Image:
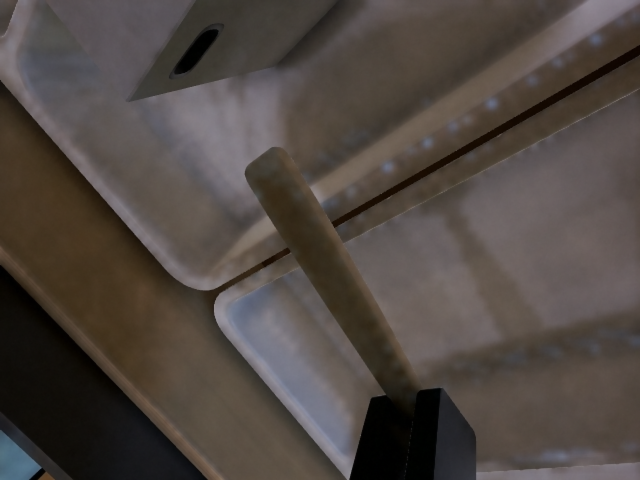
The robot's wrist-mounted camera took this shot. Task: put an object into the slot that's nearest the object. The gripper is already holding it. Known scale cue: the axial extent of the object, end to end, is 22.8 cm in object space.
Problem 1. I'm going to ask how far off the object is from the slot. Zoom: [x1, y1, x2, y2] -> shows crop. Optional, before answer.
[80, 0, 470, 390]
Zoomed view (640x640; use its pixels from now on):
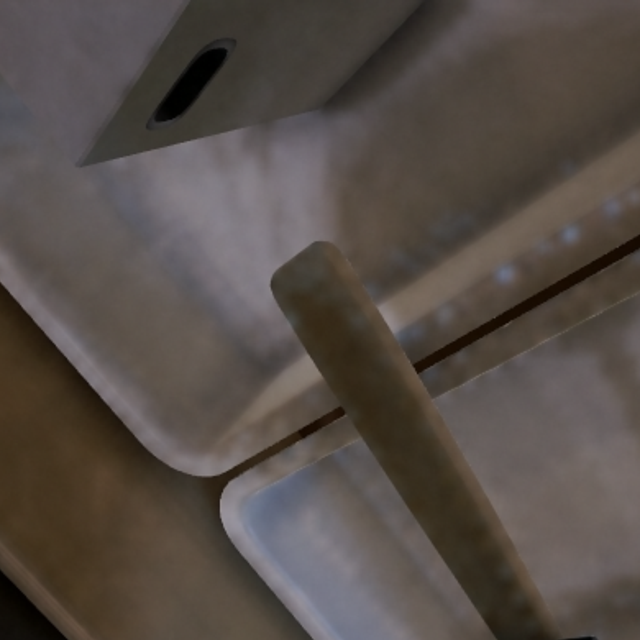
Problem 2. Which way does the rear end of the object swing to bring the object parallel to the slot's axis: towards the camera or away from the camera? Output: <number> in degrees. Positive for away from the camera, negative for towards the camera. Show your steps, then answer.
If it were straight, the object would be seen about 86° from end-on
It's seen about 83° from end-on
Its rear end leans 86 - 83 = 3° towards the camera, so its leading end points away from the camera
Answer: +3
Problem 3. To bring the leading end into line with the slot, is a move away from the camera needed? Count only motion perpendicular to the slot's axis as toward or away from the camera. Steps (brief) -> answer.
Leading end at (295,256), slot at (190,86)
Gap along the axis ≈ 31.3 mm
Pushed straight in, it lands at (162,76)
Its miss has a component of 24.5 px towards the camera
Scale that way ≈ 2.76 px/mm
Offset = 24.5 / 2.76 = 8.9 mm
Answer: Yes
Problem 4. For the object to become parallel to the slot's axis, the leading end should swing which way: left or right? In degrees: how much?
Left, 5°
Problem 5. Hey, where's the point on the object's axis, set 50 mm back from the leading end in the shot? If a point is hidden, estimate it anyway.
(456,517)
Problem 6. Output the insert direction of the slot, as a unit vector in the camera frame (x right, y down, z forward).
[-0.58, -0.79, -0.19]
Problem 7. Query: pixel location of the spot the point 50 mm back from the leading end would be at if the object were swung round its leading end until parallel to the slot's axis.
(475,499)
